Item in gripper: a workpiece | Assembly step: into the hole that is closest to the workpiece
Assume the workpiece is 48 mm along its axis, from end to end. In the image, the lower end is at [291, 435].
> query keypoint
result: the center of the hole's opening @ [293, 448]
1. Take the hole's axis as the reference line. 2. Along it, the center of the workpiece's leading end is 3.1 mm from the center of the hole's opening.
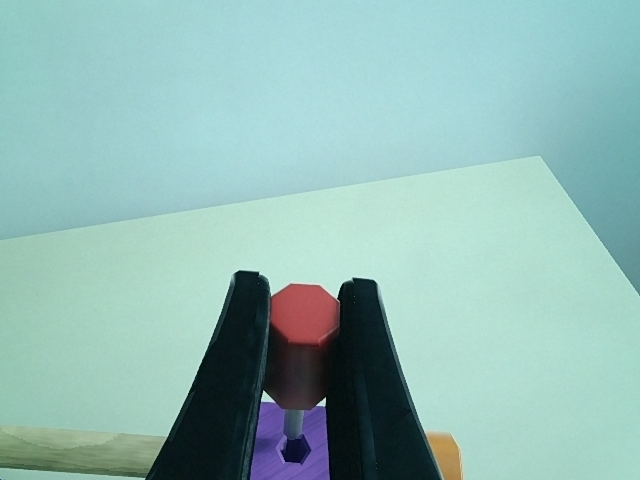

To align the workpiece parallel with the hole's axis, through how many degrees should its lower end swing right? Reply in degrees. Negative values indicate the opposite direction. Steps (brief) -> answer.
Lower end at [291, 435]
30 mm back along its center line: [298, 366]
If it were straight, that would be at [300, 375]
The difference has a component of 3.0 px left
At about 5.27 px/mm, that's 3.0 / 5.27 = 0.6 mm
Its top leans asin(0.6 / 30) = 1° that way, so its lower end points right
So: -1
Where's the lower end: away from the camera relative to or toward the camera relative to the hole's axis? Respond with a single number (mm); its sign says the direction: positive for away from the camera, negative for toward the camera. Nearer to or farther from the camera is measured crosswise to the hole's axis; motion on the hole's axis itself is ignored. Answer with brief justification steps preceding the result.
Lower end at [291, 435], hole at [293, 448]
Gap along the axis ≈ 3.1 mm
Pushed straight in, it lands at [290, 441]
Its miss has a component of 7.3 px away from the camera
Scale that way ≈ 4.31 px/mm
Offset = 7.3 / 4.31 = 1.7 mm
So: 1.7
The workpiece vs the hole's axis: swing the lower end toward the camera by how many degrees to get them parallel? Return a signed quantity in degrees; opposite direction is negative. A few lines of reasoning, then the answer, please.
If it were straight, the workpiece would be seen about 21° from end-on
It's seen about 25° from end-on
Its top leans 25 - 21 = 4° away from the camera, so its lower end points toward the camera
So: -4
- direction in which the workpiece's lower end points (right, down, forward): [-0.08, 0.67, 0.73]
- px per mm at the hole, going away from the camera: 4.3
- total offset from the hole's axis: 1.9 mm
